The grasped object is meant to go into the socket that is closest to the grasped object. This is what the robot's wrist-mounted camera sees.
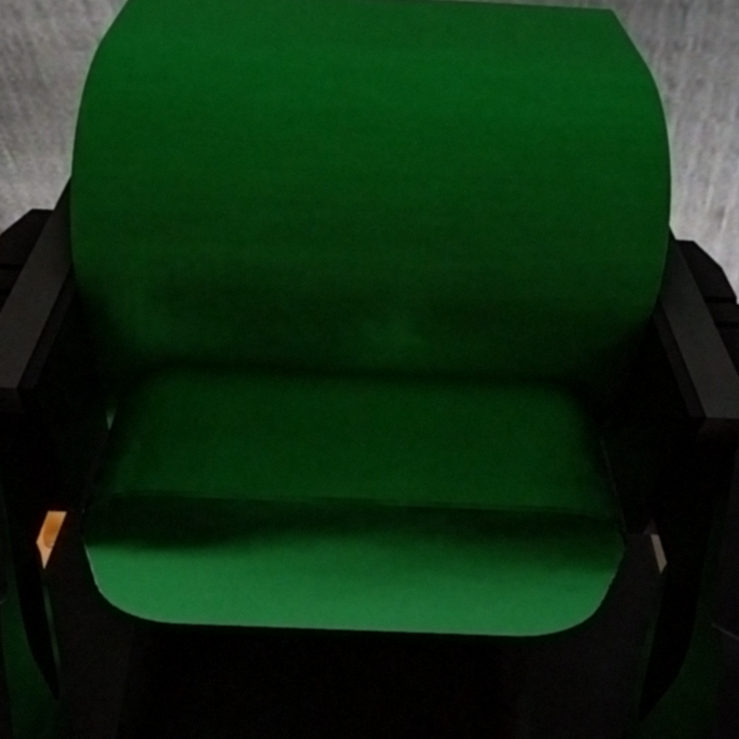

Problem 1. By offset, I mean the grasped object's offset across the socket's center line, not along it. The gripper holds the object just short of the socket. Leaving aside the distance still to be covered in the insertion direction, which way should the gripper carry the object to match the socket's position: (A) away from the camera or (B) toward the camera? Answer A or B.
B
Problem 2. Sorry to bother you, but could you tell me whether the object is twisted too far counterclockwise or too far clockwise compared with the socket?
Counterclockwise
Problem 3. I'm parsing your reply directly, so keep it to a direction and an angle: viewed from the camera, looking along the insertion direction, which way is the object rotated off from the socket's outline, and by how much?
counterclockwise 3°
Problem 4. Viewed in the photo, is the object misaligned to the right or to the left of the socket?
Right
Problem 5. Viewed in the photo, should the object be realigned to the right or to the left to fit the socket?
Left
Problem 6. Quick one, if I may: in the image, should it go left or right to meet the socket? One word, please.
left
